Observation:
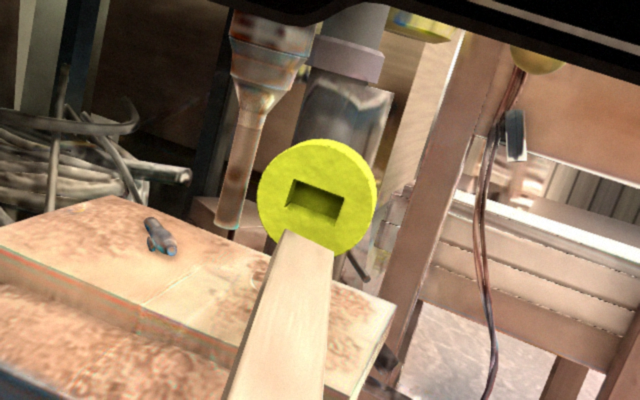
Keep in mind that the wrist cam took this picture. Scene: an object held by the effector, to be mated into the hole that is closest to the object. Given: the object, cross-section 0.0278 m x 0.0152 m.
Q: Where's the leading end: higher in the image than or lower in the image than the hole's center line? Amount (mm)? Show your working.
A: Leading end at (303, 252), hole at (314, 203)
Gap along the axis ≈ 34.3 mm
Pushed straight in, it lands at (315, 234)
Its miss has a component of 31.8 px down in the image
Scale that way ≈ 1.73 px/mm
Offset = 31.8 / 1.73 = 18.4 mm
=> 18.4 mm lower
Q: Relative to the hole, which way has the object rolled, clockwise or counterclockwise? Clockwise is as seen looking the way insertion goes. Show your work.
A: Across its leading end, its midline runs from (278, 240) to (327, 264)
Matched to the hole, that would run from (277, 243) to (329, 261)
So it's rolled about 7° clockwise
=> clockwise
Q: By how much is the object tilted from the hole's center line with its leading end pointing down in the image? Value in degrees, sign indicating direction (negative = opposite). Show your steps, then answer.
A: Leading end at (303, 252)
50 mm back along its center line: (294, 294)
If it were straight, that would be at (281, 286)
The difference has a component of 7.8 px down in the image
At about 2.22 px/mm, that's 7.8 / 2.22 = 3.5 mm
Its tail end leans asin(3.5 / 50) = 4° that way, so its leading end points up in the image
=> -4
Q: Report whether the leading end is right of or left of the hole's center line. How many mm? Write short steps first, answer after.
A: Leading end at (303, 252), hole at (314, 203)
Gap along the axis ≈ 34.3 mm
Pushed straight in, it lands at (315, 234)
Its miss has a component of 1.0 px right
Scale that way ≈ 1.76 px/mm
Offset = 1.0 / 1.76 = 0.6 mm
=> 0.6 mm right
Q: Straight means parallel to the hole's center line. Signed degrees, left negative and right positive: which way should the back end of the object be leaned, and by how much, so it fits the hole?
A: -6°
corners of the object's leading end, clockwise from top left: (285, 227), (334, 251), (321, 276), (272, 253)
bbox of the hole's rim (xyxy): [283, 178, 344, 227]
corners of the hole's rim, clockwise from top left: (293, 178), (344, 197), (334, 227), (283, 207)
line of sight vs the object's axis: 21°
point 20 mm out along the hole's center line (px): (307, 210)
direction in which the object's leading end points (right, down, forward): [0.05, -0.27, 0.96]
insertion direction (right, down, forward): [0.16, -0.20, 0.97]
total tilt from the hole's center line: 8°
